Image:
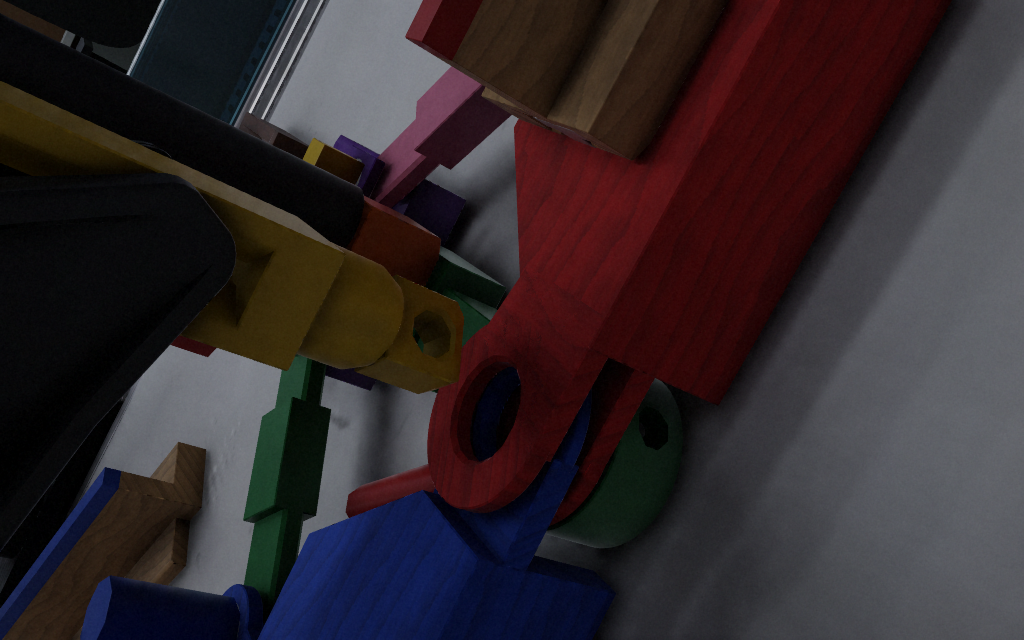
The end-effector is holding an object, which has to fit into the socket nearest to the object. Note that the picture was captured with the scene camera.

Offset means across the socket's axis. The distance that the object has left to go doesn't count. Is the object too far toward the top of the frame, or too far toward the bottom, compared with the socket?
Too far toward the top
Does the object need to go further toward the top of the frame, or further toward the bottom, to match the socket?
Further toward the bottom
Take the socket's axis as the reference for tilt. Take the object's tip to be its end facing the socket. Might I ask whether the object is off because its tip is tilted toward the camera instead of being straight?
No
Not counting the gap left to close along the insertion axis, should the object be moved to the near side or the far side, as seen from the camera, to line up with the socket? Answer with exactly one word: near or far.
near
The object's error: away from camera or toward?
Away from the camera.
